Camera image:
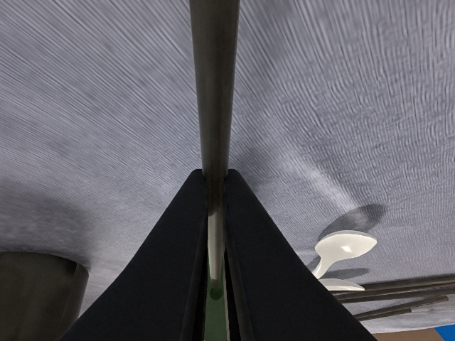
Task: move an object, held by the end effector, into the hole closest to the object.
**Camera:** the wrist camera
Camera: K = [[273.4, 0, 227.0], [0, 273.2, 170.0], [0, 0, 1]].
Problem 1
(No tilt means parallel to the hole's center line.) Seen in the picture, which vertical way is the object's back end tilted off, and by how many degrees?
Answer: Down, 2°
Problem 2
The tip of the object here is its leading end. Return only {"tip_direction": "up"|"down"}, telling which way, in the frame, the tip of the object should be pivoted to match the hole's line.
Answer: {"tip_direction": "down"}
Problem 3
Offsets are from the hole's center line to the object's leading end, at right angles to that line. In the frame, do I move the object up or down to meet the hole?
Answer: down
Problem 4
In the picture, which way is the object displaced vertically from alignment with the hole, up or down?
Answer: Up
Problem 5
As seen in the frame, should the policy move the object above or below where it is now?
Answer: Below
